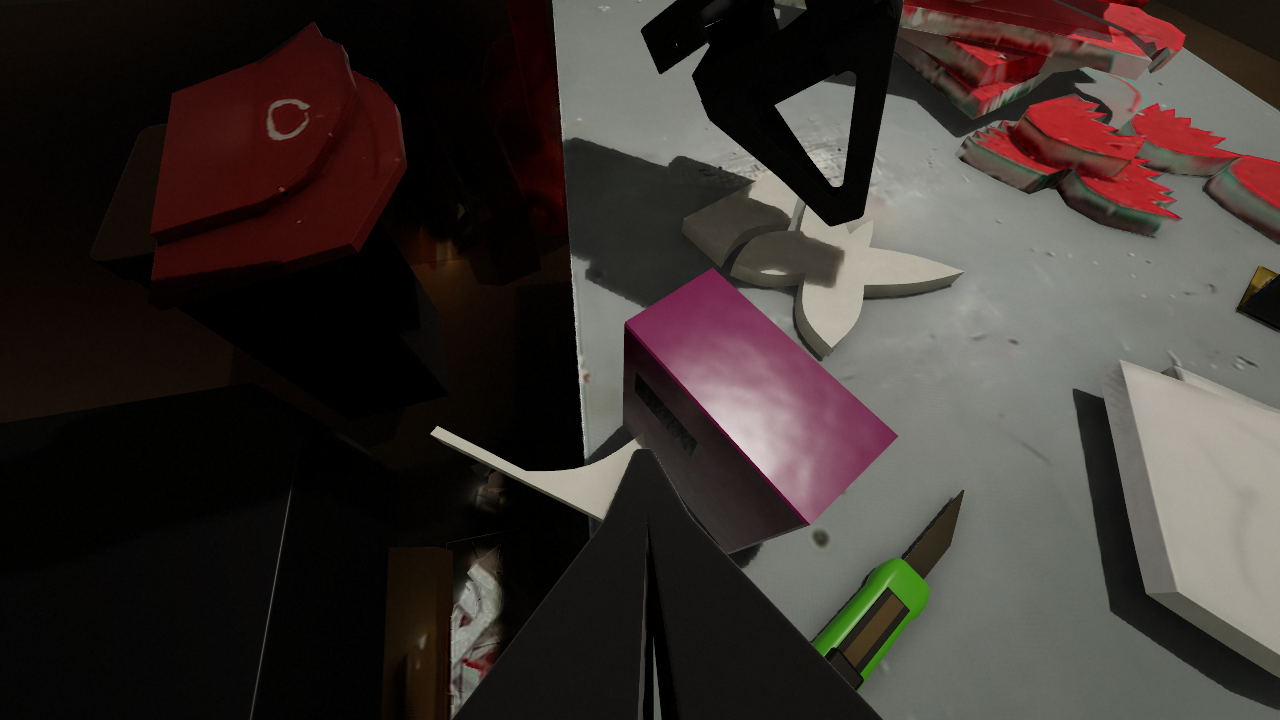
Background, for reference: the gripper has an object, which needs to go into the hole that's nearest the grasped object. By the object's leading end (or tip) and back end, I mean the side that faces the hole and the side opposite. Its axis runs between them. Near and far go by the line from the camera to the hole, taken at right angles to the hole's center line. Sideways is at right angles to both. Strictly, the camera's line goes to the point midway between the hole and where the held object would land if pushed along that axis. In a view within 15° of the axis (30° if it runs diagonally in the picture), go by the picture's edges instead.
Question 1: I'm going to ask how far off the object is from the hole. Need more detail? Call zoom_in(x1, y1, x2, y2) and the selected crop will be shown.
zoom_in(570, 310, 780, 520)
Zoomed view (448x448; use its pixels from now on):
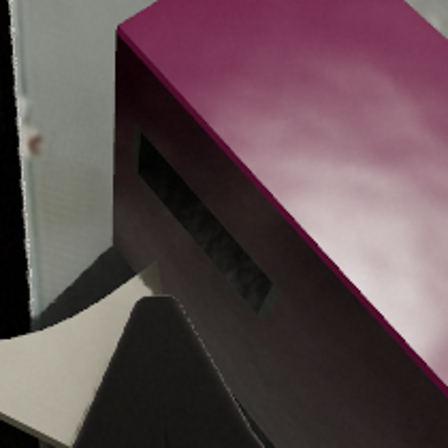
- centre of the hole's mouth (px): [199, 223]
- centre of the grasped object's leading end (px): [158, 270]
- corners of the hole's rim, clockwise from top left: [140, 131], [273, 283], [257, 314], [137, 173]
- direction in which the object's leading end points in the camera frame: [0.42, -0.80, 0.44]
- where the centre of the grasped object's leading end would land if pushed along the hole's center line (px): [191, 245]
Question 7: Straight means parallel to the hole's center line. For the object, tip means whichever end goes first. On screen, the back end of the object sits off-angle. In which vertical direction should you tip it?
Up
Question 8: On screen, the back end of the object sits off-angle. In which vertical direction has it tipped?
Down
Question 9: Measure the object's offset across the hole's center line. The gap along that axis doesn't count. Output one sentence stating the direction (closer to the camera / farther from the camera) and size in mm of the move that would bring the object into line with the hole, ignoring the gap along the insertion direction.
Move it 9.0 mm closer to the camera.
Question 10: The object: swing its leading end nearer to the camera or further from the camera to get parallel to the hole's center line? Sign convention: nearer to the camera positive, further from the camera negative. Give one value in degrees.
5.4
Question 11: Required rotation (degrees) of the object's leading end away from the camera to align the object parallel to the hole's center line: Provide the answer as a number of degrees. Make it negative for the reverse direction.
-5.4
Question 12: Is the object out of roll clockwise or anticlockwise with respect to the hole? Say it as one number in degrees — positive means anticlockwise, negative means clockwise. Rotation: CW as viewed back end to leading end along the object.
2.6
